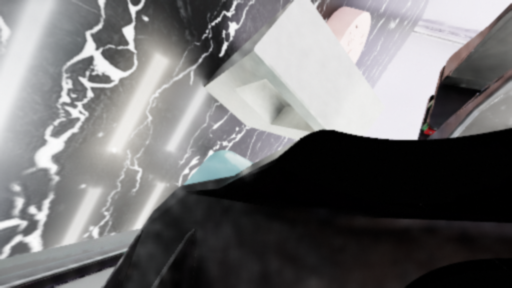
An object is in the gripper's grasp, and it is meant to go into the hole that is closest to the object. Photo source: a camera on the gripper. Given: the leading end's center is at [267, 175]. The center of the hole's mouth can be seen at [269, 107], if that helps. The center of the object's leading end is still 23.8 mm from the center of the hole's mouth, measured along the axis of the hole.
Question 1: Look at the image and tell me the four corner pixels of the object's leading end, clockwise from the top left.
[228, 147], [283, 174], [328, 218], [260, 175]
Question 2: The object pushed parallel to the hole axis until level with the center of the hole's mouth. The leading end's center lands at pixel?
[310, 120]
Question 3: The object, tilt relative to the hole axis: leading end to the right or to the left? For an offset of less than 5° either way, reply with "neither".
neither
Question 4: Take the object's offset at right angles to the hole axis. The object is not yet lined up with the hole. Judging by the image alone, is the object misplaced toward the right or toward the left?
Toward the right
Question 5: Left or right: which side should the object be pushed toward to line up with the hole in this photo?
left
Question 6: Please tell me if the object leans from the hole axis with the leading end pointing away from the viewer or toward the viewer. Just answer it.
Away
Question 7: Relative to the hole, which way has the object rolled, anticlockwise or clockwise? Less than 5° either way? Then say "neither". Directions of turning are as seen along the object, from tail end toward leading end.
neither
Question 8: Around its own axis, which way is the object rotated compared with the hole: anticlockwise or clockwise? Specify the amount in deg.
2° clockwise
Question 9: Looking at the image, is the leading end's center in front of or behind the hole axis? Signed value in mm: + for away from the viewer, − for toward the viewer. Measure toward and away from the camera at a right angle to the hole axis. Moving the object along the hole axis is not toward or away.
-20.0
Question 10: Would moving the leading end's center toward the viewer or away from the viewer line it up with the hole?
Away
